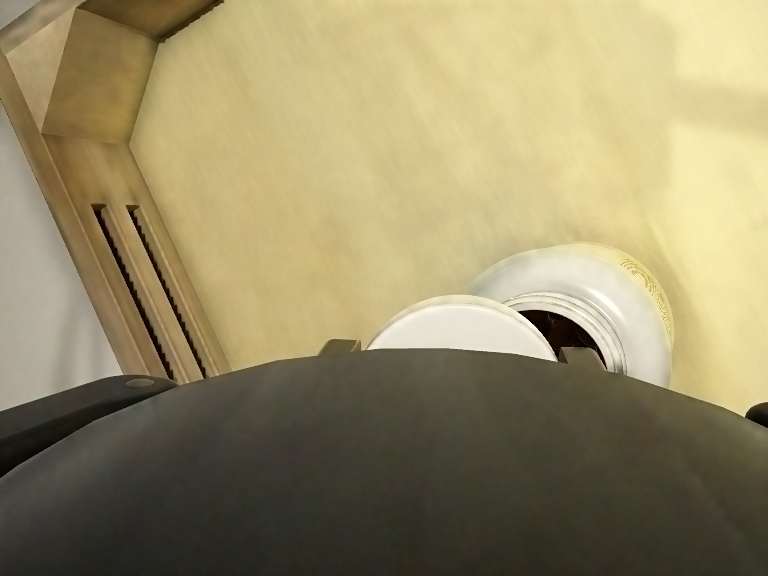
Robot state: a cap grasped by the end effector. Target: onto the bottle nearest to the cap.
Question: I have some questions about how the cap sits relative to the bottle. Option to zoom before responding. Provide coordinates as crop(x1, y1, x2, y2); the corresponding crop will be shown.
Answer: crop(270, 116, 730, 576)
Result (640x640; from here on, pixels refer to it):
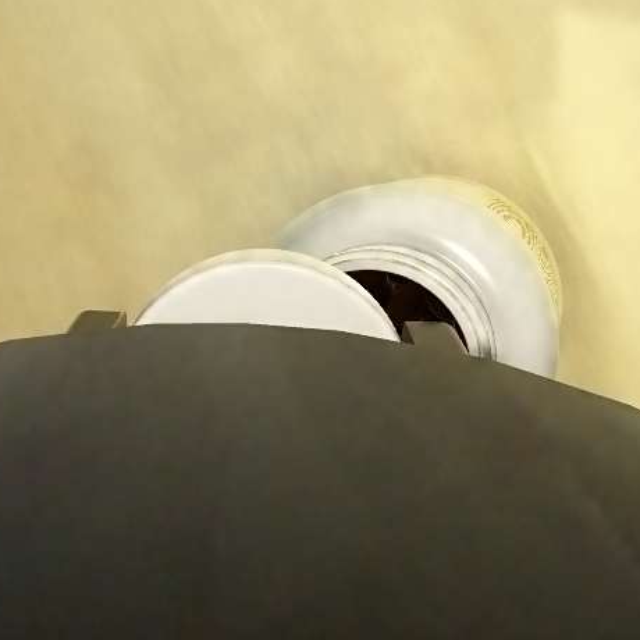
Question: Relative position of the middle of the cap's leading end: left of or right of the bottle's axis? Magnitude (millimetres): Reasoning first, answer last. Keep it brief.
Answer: Leading end at (262, 393), bottle at (369, 368)
Gap along the axis ≈ 30.1 mm
Pushed straight on, it lands at (306, 357)
Its miss has a component of 63.1 px left
Scale that way ≈ 6.21 px/mm
Offset = 63.1 / 6.21 = 10.2 mm
=> 10.2 mm left
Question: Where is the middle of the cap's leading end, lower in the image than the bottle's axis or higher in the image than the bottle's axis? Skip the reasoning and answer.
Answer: higher
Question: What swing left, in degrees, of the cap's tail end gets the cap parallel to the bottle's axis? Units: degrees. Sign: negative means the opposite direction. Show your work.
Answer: Leading end at (262, 393)
10 mm back along its center line: (261, 411)
If it were straight, that would be at (244, 407)
The difference has a component of 16.2 px right
At about 7.44 px/mm, that's 16.2 / 7.44 = 2.2 mm
Its tail end leans asin(2.2 / 10) = 13° that way, so its leading end points left
=> 13
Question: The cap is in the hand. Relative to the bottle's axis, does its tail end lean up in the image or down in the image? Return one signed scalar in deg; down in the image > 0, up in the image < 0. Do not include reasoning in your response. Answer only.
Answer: 2
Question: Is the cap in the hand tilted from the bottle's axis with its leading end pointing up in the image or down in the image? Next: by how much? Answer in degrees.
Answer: 2° up
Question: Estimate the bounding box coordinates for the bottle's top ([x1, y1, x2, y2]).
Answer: [261, 260, 481, 476]
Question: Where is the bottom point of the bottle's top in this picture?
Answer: (367, 477)
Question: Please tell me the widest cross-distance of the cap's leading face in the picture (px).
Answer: 294
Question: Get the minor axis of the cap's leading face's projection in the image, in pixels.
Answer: 284
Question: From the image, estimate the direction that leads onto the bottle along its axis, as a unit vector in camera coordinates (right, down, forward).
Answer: [0.31, -0.07, 0.95]
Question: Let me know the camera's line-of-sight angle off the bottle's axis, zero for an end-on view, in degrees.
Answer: 13
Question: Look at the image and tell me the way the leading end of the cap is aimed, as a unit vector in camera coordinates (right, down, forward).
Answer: [0.10, -0.12, 0.99]
